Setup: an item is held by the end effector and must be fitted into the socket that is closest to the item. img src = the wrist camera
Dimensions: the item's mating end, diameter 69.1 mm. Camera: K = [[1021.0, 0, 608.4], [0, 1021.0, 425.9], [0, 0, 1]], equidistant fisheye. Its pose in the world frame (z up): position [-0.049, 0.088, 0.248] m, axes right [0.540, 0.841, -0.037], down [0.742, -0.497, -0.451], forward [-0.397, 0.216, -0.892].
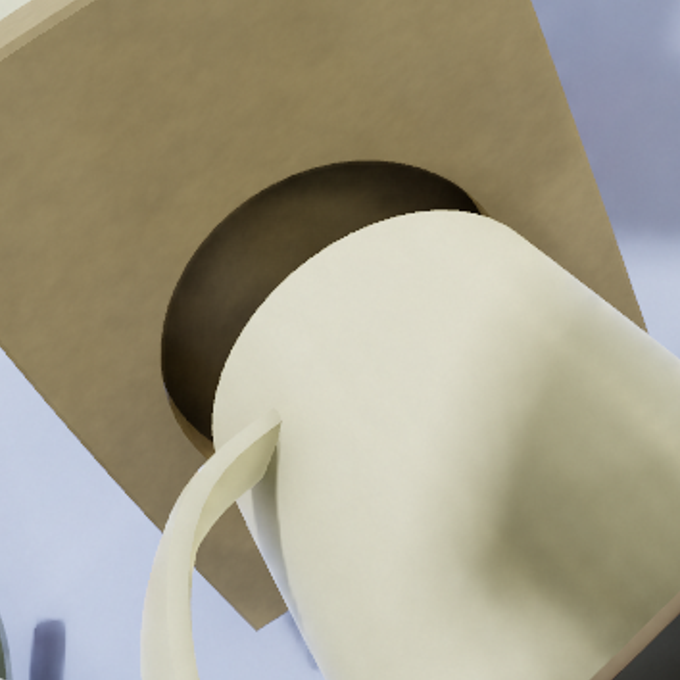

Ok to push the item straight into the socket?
No. Swing the item's rear end 4 degrees left and 11 degrees closer to the camera, pivoting on its leading end. Shift the item 2.8 mm left and 2.0 mm closer to the camera. Then slide it straight in.
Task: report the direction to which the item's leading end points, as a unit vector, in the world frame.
[-0.98, -0.09, -0.17]
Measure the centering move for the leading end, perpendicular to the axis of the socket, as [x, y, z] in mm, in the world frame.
[-0.6, -3.0, 1.6]
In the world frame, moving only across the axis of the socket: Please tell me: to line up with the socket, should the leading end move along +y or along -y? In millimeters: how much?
3.0 mm -y
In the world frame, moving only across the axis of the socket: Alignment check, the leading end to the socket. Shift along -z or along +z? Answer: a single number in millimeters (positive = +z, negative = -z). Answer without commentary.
1.6
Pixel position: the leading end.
(390, 378)
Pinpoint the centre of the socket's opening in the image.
(347, 340)
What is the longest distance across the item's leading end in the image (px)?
383
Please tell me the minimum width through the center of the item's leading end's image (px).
256
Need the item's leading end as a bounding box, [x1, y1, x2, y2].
[211, 208, 548, 522]
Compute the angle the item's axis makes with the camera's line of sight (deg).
49
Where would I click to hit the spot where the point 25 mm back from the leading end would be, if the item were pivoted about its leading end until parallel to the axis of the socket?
(442, 457)
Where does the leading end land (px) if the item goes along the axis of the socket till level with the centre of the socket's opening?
(364, 339)
